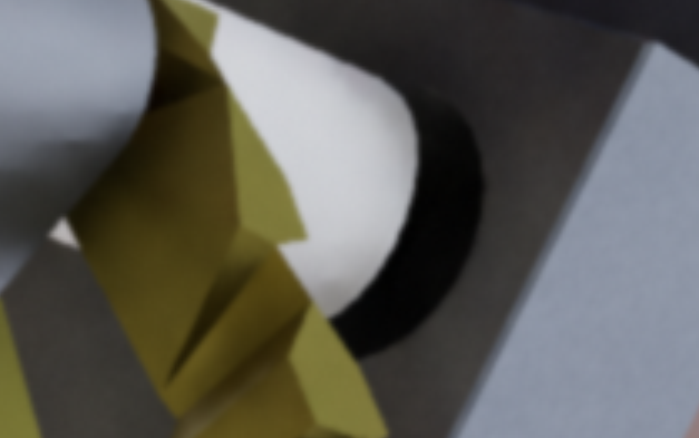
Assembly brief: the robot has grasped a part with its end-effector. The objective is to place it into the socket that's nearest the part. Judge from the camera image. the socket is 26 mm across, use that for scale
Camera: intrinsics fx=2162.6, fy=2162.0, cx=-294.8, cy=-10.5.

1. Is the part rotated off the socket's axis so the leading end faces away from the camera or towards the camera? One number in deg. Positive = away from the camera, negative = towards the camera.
-11
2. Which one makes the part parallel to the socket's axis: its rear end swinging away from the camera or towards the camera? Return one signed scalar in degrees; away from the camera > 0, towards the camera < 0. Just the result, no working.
-11
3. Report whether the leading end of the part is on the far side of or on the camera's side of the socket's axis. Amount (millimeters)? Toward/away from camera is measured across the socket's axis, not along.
Far side, 0.6 mm
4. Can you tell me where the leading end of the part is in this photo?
(331, 204)
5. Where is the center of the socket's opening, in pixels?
(357, 219)
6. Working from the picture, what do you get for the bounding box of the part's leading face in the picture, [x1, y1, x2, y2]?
[247, 79, 423, 331]
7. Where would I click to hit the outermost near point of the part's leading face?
(403, 243)
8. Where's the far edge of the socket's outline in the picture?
(265, 172)
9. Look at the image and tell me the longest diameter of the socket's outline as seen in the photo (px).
299 px
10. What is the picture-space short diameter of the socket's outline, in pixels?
219 px
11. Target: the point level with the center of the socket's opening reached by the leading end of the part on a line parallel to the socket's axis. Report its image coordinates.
(353, 215)
